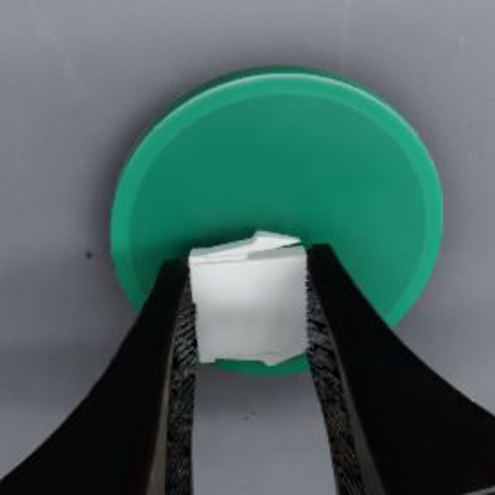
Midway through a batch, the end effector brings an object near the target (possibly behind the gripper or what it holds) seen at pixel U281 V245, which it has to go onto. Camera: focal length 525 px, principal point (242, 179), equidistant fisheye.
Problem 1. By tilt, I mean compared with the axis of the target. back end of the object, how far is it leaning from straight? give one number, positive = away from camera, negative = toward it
-14°
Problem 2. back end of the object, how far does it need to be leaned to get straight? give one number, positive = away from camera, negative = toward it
+14°
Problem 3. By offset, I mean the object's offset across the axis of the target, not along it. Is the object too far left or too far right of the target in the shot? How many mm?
Left, 9.4 mm
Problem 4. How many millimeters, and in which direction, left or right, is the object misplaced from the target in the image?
9.4 mm, left
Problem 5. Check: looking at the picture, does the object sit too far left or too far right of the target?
Too far left
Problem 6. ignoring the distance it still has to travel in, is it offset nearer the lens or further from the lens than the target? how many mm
further from the lens, 5.9 mm
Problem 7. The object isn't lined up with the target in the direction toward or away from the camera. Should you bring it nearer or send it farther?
Nearer
